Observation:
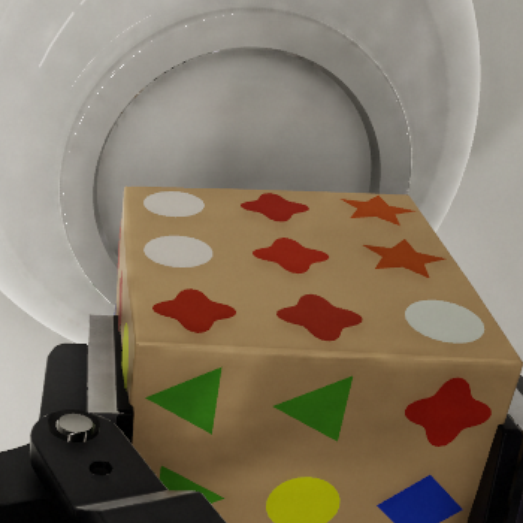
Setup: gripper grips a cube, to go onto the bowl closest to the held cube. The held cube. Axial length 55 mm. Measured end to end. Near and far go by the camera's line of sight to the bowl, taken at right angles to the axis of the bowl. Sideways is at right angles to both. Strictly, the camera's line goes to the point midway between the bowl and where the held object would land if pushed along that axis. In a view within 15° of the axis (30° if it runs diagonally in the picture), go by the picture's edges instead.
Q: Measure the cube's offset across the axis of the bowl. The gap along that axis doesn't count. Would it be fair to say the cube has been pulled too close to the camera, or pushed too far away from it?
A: pushed

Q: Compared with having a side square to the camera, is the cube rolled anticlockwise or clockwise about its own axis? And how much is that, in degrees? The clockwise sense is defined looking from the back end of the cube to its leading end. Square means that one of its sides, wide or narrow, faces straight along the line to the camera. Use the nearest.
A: Clockwise, 19°

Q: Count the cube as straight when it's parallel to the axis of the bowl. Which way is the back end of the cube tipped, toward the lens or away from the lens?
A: Away from the lens

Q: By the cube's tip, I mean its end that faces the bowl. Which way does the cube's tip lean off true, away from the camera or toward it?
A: Toward
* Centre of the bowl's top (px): [233, 187]
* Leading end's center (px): [248, 309]
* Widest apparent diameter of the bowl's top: 284 px
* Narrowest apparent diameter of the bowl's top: 252 px
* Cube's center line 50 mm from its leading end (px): [293, 481]
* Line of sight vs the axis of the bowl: 23°
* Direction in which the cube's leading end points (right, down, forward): [0.03, -0.52, 0.85]
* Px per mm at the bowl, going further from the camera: 4.3
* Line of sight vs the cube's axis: 33°
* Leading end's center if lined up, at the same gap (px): [253, 224]
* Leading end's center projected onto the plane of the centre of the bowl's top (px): [230, 266]
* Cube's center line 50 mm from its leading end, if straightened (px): [312, 463]
